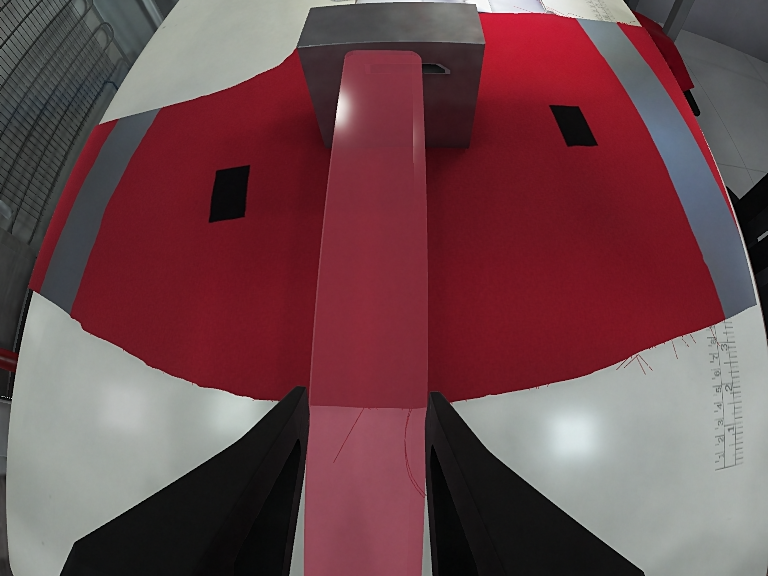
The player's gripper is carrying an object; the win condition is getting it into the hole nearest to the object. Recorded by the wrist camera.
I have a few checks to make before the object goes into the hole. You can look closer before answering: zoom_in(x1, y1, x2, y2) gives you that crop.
zoom_in(260, 0, 590, 330)
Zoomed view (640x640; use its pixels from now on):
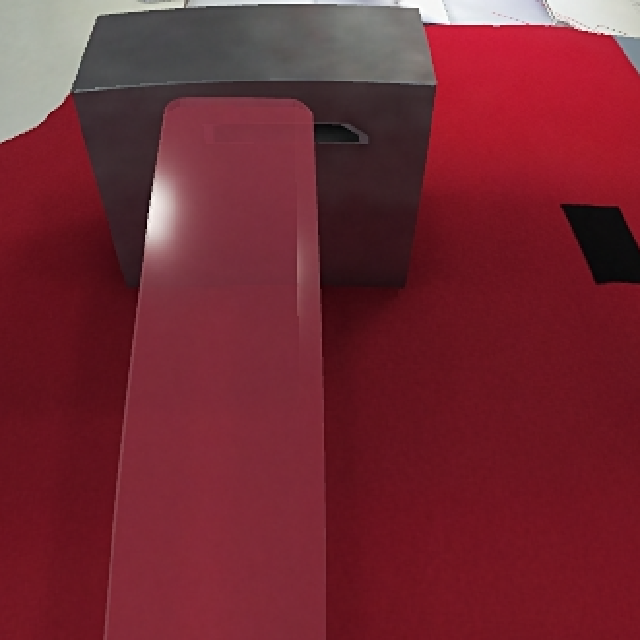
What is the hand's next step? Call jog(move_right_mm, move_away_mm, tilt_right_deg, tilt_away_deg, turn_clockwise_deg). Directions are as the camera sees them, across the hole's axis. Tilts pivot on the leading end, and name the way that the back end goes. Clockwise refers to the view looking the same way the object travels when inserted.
jog(11.9, 15.6, -1, -2, -3)
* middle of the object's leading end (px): (239, 101)
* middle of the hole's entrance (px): (286, 132)
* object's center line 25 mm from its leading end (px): (236, 168)
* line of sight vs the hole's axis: 38°
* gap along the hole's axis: 8.3 mm
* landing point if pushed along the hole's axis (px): (241, 82)
